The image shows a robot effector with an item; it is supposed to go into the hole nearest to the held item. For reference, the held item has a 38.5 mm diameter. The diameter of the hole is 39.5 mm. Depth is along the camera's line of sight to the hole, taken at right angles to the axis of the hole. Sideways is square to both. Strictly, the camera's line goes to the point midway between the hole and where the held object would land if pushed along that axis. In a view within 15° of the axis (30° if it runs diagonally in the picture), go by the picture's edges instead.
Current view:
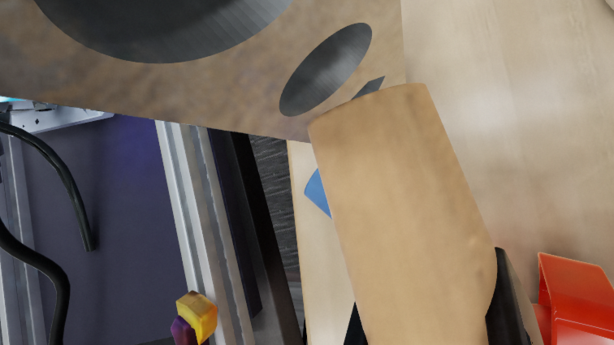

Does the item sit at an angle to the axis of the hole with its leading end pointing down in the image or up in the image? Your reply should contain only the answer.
up
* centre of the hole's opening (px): (329, 71)
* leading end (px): (367, 107)
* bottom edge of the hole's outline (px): (284, 116)
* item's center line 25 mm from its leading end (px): (397, 191)
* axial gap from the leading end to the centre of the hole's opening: 17 mm
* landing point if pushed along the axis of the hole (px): (330, 70)
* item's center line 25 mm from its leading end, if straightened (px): (430, 167)
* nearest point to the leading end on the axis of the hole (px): (367, 107)
